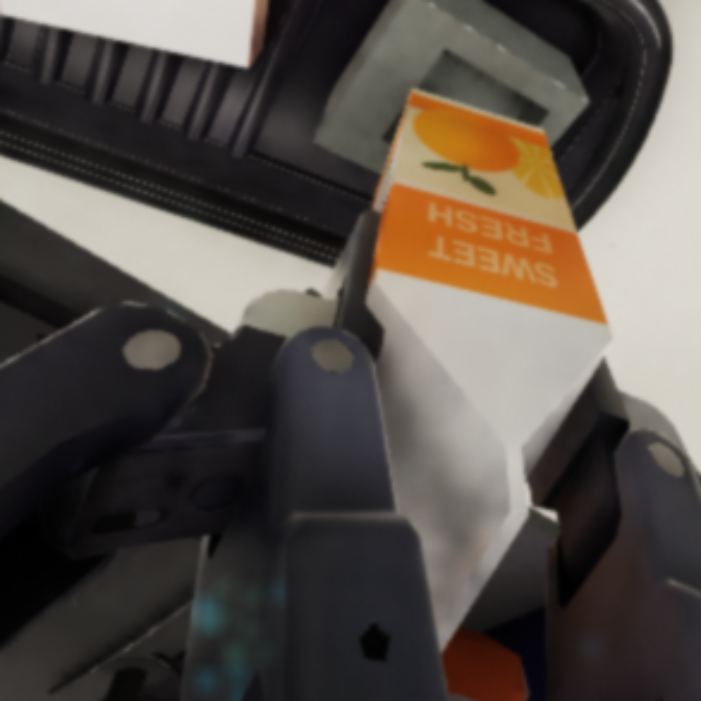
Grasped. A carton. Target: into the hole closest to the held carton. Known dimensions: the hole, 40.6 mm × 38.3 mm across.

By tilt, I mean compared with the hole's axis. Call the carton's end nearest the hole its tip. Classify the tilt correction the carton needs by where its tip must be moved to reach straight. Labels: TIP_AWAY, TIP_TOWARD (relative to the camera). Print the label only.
TIP_TOWARD

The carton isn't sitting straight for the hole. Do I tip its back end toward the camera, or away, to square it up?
Away

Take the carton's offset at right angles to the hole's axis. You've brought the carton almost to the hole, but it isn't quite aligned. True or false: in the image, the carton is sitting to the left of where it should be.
True

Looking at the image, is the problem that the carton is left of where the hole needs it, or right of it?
It's left of it.

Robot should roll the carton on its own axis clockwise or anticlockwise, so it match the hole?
clockwise

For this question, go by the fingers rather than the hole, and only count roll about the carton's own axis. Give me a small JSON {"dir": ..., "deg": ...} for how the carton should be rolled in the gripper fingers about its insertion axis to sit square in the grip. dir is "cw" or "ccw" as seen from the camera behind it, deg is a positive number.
{"dir": "cw", "deg": 6.7}
